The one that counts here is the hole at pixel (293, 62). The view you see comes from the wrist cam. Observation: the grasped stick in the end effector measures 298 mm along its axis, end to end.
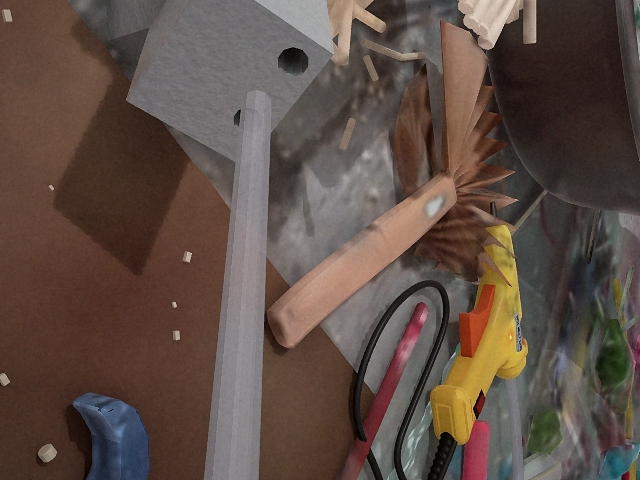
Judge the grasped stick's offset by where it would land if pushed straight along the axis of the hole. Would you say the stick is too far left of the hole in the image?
Yes
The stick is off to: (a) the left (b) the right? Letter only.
a
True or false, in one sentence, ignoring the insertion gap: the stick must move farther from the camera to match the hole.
False, it must not move farther from the camera.
